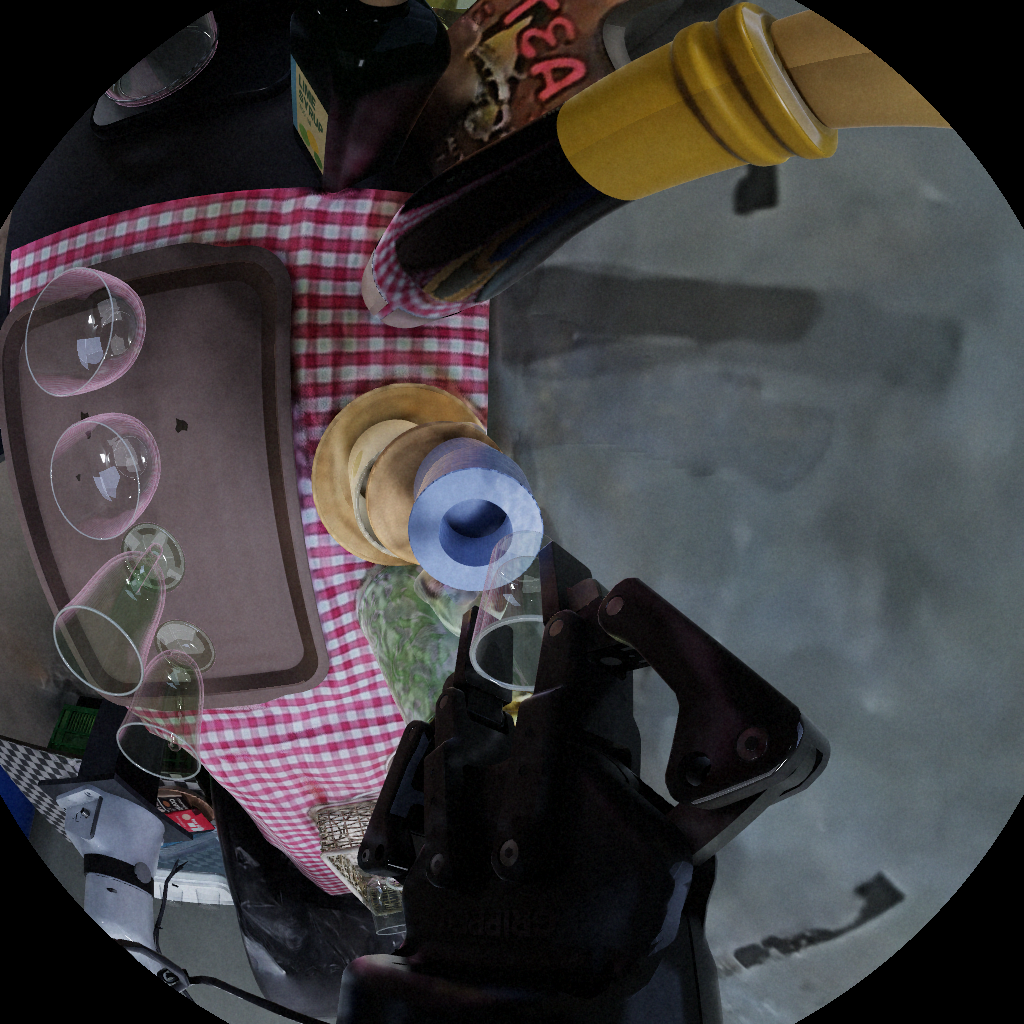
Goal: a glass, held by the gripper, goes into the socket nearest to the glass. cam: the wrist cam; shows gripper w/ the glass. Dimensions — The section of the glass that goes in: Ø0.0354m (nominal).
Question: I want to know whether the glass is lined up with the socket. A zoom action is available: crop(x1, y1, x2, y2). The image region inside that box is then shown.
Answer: crop(330, 470, 600, 740)
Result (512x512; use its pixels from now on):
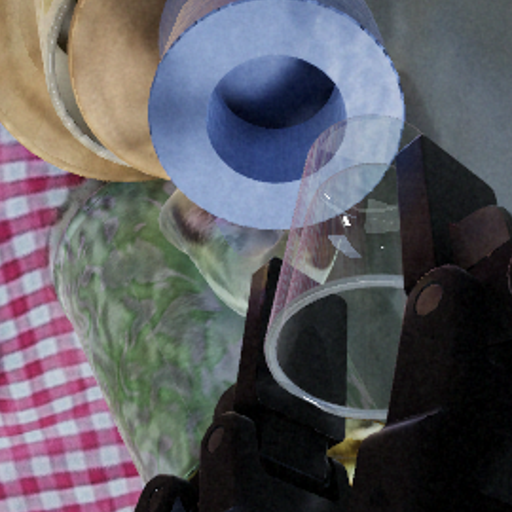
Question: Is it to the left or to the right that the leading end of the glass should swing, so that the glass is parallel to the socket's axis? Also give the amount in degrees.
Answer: left, 7°
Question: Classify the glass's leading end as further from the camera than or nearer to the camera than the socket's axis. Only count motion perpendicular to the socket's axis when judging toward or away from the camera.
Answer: further
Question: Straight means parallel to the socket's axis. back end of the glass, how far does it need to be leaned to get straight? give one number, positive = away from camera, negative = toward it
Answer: -7°
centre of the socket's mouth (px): (276, 121)
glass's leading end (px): (371, 166)
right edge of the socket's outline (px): (346, 112)
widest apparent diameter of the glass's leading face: 130 px
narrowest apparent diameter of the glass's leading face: 104 px
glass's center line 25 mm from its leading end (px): (373, 239)
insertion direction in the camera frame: [-0.09, -0.37, 0.93]
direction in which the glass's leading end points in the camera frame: [0.01, -0.50, 0.87]
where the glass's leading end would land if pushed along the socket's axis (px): (360, 122)
